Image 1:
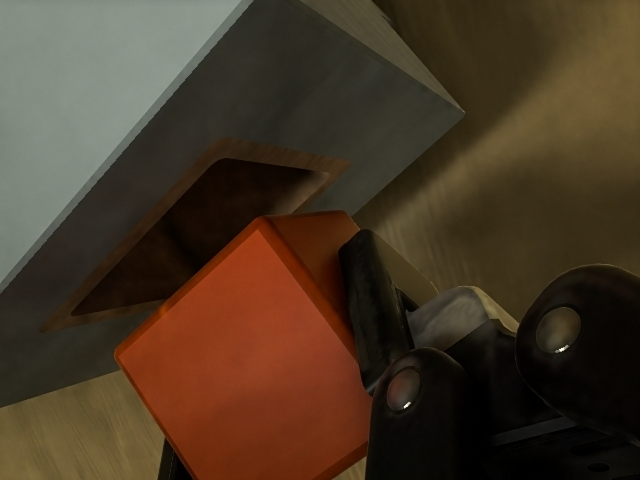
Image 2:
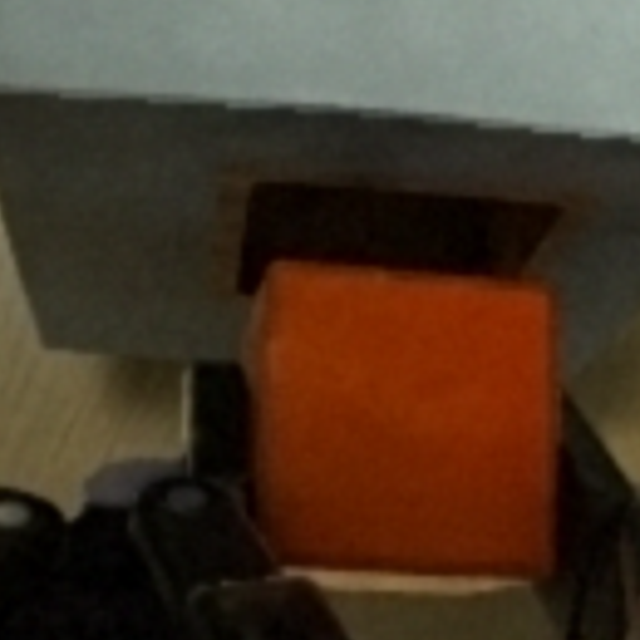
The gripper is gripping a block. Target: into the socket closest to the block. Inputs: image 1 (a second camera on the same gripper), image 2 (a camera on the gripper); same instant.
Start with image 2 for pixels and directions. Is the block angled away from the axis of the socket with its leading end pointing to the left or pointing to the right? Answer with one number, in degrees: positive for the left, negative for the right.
-1

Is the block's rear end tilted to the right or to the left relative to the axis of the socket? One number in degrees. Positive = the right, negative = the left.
-1

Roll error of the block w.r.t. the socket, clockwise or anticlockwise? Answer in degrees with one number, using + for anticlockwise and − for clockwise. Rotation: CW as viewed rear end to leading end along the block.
-2
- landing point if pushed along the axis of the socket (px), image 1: (213, 237)
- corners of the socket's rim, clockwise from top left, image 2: (251, 180), (569, 204), (489, 312), (233, 295)
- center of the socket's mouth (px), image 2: (386, 254)
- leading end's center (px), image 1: (236, 271)
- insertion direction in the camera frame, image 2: [0.08, -0.94, 0.34]
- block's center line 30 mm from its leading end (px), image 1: (329, 400)

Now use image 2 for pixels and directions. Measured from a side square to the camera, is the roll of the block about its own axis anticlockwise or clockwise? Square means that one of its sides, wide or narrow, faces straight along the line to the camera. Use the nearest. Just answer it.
clockwise
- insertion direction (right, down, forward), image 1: [-0.58, -0.78, 0.24]
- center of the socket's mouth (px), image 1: (213, 238)

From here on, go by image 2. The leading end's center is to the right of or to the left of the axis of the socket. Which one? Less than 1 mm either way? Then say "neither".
neither
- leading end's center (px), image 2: (387, 308)
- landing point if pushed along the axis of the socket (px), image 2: (387, 254)
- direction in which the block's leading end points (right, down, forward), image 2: [0.09, -0.96, 0.28]
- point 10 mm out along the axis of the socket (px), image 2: (386, 318)
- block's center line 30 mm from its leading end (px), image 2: (378, 515)

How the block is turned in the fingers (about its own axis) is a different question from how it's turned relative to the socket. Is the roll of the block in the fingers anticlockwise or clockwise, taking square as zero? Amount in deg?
0 degrees

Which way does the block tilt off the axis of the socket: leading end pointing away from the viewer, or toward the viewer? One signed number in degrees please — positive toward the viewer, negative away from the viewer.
+4
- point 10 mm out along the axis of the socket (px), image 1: (240, 279)
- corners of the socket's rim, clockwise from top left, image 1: (218, 156), (334, 173), (209, 290), (65, 317)

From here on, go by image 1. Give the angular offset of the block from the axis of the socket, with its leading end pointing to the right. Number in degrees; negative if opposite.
-1
